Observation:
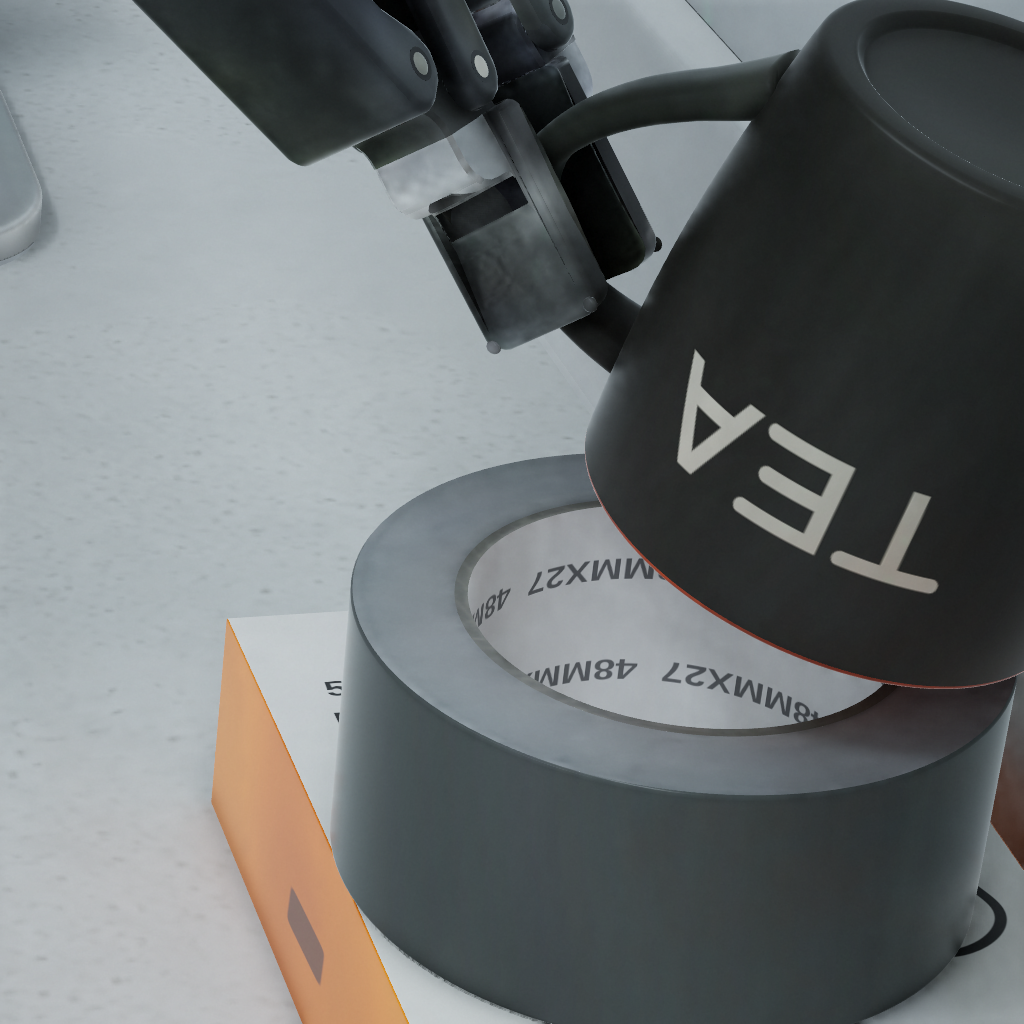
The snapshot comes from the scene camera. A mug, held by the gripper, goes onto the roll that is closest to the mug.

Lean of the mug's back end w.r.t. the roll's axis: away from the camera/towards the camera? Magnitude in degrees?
Towards, 3 degrees

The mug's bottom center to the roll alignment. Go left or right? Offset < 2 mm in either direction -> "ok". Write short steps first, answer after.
Bottom at [822, 527], roll at [685, 610]
Gap along the axis ≈ 18.9 mm
Pushed straight on, it lands at [807, 622]
Its miss has a component of 122.3 px right
Scale that way ≈ 5.77 px/mm
Offset = 122.3 / 5.77 = 21.2 mm
=> Left

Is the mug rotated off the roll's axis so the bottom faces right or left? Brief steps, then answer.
Bottom at [822, 527]
50 mm back along its center line: [936, 289]
If it were straight, that would be at [865, 264]
The difference has a component of 74.3 px right
At about 6.07 px/mm, that's 74.3 / 6.07 = 12.2 mm
Its back end leans asin(12.2 / 50) = 14° that way, so its bottom points left
=> Left

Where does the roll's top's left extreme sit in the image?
[352, 559]

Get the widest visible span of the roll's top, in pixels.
674 px

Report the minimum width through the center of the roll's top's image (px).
333 px

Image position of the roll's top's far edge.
[713, 458]

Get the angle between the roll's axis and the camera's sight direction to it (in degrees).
61 degrees

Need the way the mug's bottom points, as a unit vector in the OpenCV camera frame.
[-0.34, 0.79, 0.52]

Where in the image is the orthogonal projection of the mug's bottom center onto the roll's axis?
[699, 515]
